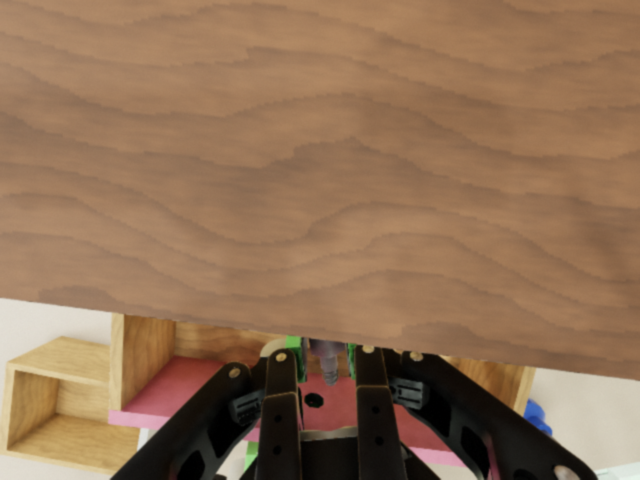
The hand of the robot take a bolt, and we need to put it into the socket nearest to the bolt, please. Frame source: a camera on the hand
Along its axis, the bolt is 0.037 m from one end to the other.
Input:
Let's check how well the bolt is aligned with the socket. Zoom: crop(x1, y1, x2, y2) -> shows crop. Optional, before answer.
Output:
crop(300, 320, 400, 420)
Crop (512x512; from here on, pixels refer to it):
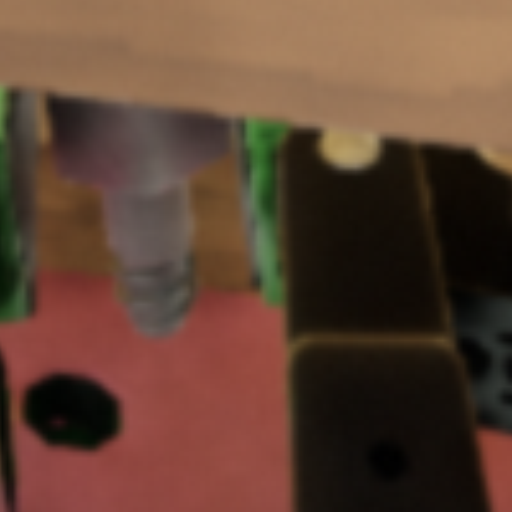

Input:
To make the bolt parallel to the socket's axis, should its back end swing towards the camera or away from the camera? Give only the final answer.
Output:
Away

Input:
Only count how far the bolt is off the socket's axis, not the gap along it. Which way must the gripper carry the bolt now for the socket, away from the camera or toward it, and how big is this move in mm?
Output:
Toward the camera, 4 mm.

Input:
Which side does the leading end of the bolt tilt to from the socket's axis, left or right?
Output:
Right

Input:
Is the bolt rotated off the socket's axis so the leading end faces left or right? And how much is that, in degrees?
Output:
13.8 deg right
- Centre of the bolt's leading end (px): (160, 324)
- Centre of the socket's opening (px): (72, 404)
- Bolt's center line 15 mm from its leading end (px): (146, 206)
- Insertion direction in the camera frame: [-0.14, 0.98, 0.14]
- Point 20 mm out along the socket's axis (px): (96, 245)
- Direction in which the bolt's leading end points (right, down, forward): [0.11, 0.98, 0.16]
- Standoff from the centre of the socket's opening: 9 mm
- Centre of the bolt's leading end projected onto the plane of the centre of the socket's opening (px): (149, 393)
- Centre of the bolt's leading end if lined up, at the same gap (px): (83, 333)
